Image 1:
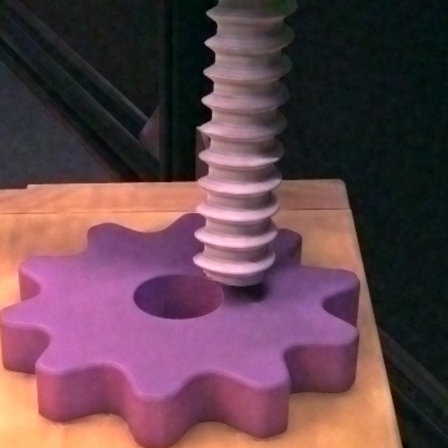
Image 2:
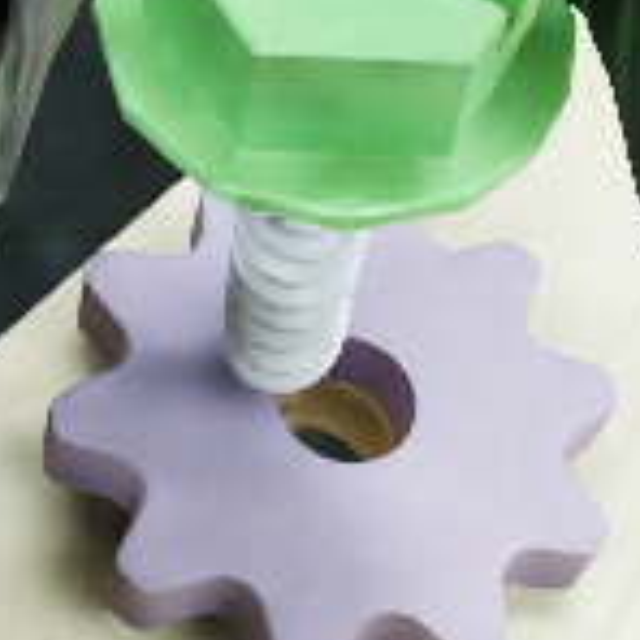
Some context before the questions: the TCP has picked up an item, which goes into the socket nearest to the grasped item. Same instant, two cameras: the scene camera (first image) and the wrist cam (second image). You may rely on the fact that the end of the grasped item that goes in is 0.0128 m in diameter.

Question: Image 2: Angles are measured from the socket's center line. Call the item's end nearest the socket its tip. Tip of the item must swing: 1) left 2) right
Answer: 1
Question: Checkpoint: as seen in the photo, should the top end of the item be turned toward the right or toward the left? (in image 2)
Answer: right
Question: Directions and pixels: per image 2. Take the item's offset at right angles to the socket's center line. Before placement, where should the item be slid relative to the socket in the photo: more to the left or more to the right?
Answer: It should be slid more to the right.
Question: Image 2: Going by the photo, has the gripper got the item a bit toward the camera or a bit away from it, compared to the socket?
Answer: A bit away from the camera, 1 mm.
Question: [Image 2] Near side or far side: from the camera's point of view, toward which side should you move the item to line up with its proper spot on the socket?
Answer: Near side
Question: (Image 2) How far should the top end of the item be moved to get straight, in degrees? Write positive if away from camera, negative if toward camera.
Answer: +5°
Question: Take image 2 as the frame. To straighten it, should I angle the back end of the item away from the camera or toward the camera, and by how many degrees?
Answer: Away from the camera, 5 degrees
